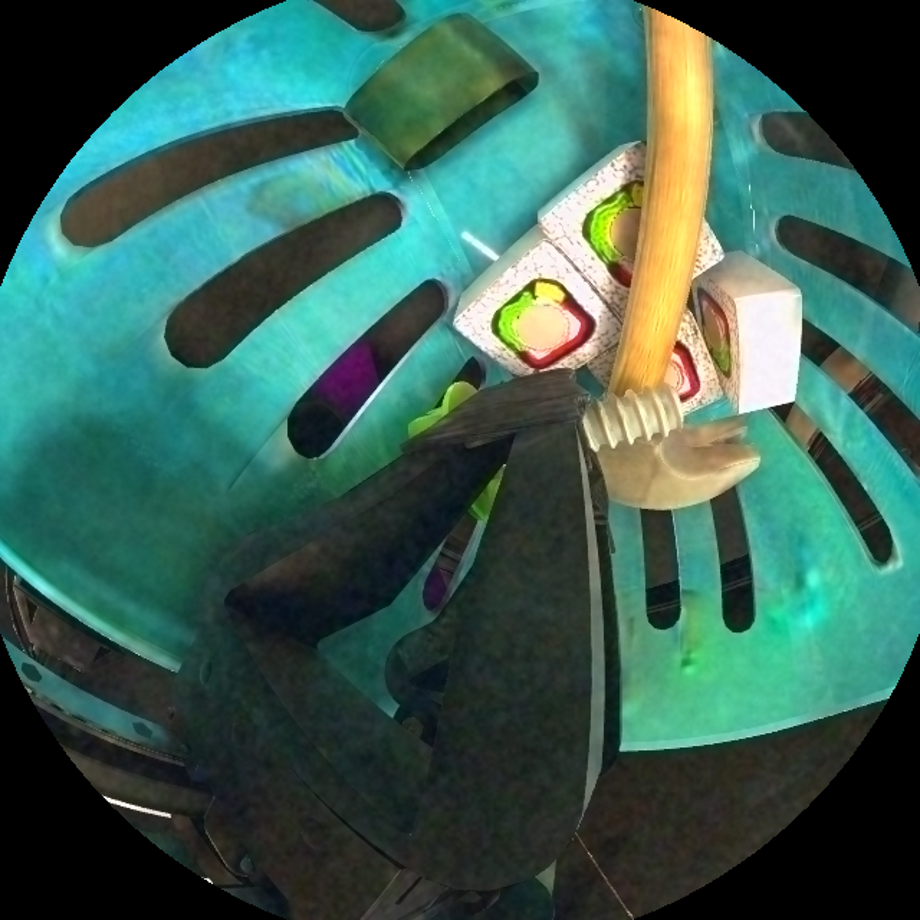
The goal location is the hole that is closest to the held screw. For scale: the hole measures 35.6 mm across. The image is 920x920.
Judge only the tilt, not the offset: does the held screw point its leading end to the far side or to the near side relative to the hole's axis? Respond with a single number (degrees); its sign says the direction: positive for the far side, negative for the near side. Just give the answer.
-1

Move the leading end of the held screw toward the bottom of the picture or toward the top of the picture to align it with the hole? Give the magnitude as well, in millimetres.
up, 6.5 mm

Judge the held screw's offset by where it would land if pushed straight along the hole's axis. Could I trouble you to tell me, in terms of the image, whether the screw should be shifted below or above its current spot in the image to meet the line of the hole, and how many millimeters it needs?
Above, 6.5 mm

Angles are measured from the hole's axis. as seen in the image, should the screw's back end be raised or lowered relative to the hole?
it should be lowered.
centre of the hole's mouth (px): (316,455)
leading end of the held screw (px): (435,460)
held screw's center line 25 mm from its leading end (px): (531,438)
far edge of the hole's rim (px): (352,451)
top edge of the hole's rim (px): (309,401)
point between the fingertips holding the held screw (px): (565,398)
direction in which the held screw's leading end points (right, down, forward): [-0.89, 0.19, 0.41]
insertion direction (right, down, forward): [-0.90, 0.11, 0.42]
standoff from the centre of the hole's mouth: 43.5 mm
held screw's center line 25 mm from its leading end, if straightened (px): (532,447)
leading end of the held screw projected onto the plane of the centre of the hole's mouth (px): (320,475)
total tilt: 5 degrees
